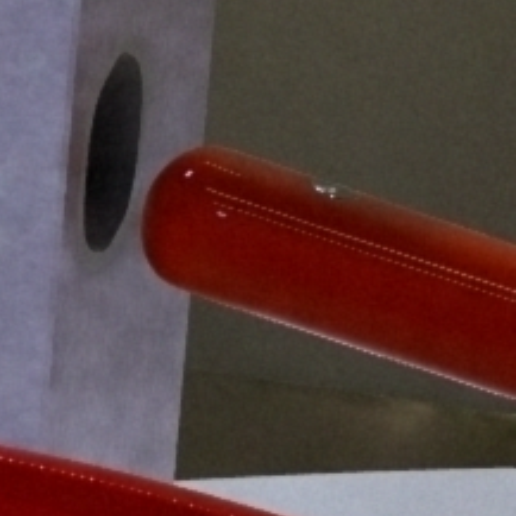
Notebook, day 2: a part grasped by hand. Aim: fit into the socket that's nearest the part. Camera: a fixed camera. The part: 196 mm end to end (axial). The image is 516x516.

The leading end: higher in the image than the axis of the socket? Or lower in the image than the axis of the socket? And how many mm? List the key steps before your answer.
Leading end at [146, 198], socket at [113, 153]
Gap along the axis ≈ 5.3 mm
Pushed straight in, it lands at [91, 190]
Its miss has a component of 40.0 px toward the bottom of the picture
Scale that way ≈ 10.44 px/mm
Offset = 40.0 / 10.44 = 3.8 mm
=> 3.8 mm lower
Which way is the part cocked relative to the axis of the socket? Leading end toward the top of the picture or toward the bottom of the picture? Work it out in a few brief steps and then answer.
Leading end at [146, 198]
30 mm back along its center line: [450, 302]
If it were straight, that would be at [463, 240]
The difference has a component of 64.0 px toward the bottom of the picture
At about 10.77 px/mm, that's 64.0 / 10.77 = 5.9 mm
Its tail end leans asin(5.9 / 30) = 11° that way, so its leading end points toward the top of the picture
=> Up
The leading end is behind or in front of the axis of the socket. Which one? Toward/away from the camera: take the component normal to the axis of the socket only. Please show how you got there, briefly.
Leading end at [146, 198], socket at [113, 153]
Gap along the axis ≈ 5.3 mm
Pushed straight in, it lands at [91, 190]
Its miss has a component of 17.3 px toward the viewer
Scale that way ≈ 2.14 px/mm
Offset = 17.3 / 2.14 = 8.1 mm
=> In front
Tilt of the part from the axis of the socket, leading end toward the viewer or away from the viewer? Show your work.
If it were straight, the part would be seen about 79° from end-on
It's seen about 83° from end-on
Its tail end leans 83 - 79 = 4° away from the viewer, so its leading end points toward the viewer
=> Toward
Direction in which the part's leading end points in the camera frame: [-0.92, -0.31, 0.25]
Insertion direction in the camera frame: [-0.94, -0.11, 0.31]
